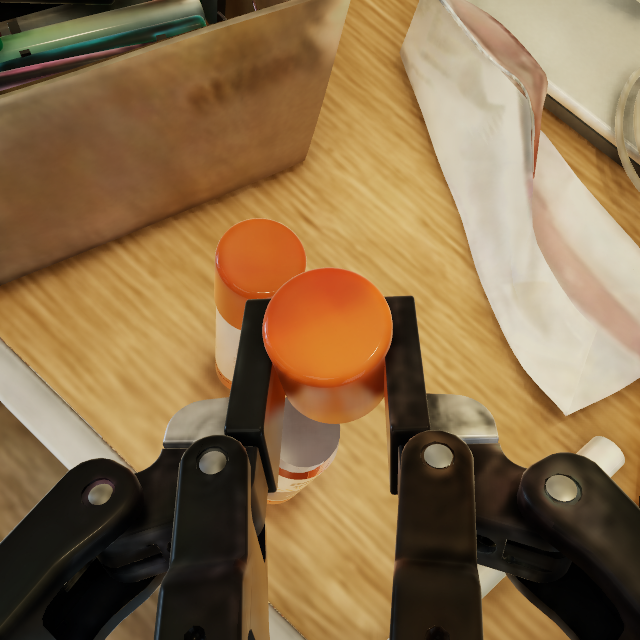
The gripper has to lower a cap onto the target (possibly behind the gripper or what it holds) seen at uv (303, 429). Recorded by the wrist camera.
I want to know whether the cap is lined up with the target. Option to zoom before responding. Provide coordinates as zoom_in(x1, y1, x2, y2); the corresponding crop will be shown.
zoom_in(250, 250, 500, 500)
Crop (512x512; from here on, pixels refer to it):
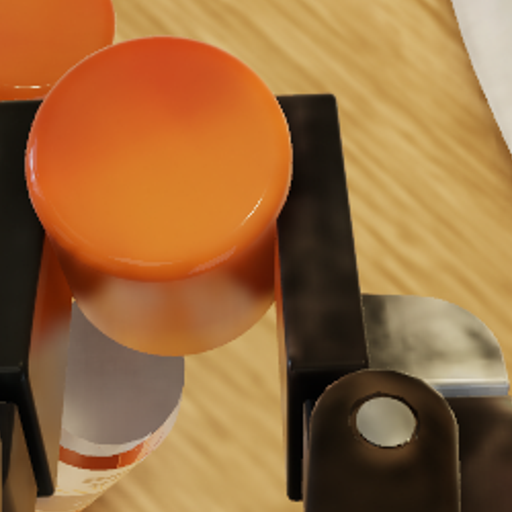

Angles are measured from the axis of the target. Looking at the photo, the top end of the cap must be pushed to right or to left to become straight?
right

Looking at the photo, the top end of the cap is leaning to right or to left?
left

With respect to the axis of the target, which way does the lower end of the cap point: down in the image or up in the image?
Down

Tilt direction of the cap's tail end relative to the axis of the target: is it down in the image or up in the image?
Up

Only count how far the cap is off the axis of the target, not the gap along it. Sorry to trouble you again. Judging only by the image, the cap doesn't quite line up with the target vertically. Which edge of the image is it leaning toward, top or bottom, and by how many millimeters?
Top, 6.9 mm

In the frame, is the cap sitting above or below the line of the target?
Above

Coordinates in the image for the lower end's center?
[175, 245]

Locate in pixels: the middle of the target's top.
[110, 367]

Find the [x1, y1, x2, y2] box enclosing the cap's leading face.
[62, 140, 290, 357]

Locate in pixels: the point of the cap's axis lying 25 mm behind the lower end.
[160, 159]

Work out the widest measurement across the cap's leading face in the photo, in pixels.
229 px

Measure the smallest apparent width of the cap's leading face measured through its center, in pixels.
215 px

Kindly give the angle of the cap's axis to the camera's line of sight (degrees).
20 deg

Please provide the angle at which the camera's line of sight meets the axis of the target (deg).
14 deg

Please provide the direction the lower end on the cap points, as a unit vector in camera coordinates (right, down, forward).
[0.08, 0.41, 0.91]

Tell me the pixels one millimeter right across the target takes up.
7.1

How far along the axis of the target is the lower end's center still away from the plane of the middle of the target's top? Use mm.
Can't tell exactly from nearly end-on: roughly 31 to 51 mm. A look from the side would settle it.

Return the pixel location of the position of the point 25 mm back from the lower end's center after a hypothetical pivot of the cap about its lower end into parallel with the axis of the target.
[222, 172]

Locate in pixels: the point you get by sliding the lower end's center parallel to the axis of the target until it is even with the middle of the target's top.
[128, 319]

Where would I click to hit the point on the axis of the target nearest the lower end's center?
[154, 302]
